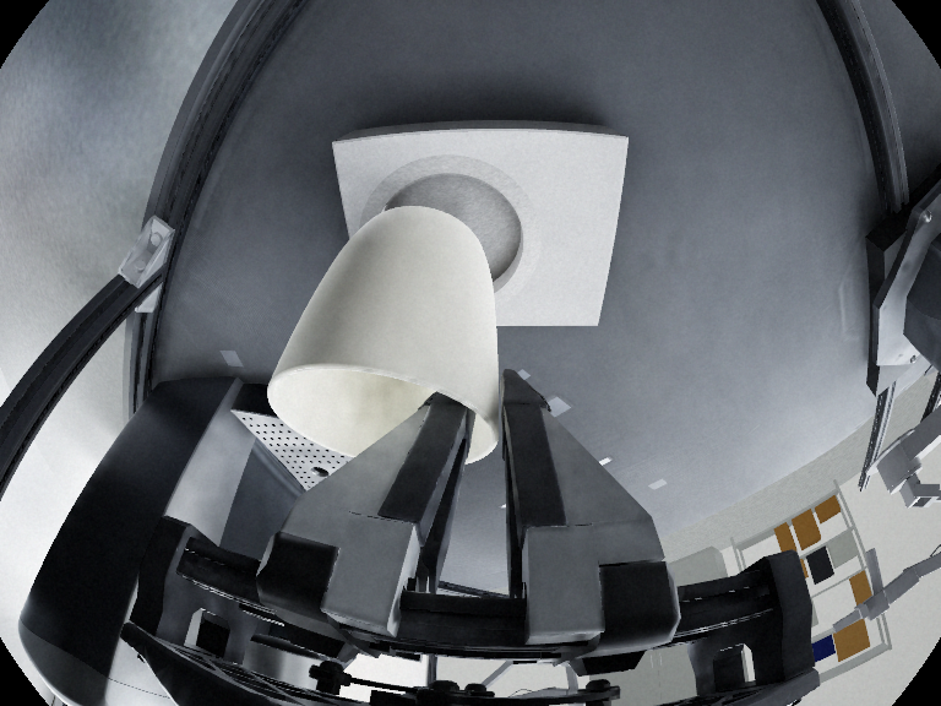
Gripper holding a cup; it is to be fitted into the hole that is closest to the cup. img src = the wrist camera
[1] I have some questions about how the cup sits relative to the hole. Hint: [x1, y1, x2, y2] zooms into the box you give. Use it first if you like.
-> [220, 130, 630, 540]
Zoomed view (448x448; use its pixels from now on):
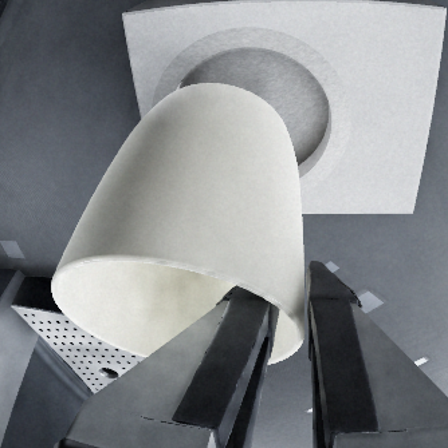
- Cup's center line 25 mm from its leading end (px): [207, 180]
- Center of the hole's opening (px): [249, 125]
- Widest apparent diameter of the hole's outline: 162 px
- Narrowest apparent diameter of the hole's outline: 144 px

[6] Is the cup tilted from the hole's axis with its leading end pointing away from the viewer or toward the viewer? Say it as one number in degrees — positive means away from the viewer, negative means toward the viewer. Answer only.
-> -14

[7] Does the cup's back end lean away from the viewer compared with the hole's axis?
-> Yes
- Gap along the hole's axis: 7 mm
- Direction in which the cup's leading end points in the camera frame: [0.08, -0.82, 0.57]
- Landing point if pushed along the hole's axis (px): [220, 132]

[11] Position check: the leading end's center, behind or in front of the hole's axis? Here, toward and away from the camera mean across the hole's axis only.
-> Behind
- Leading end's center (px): [218, 138]
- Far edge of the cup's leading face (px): [210, 184]
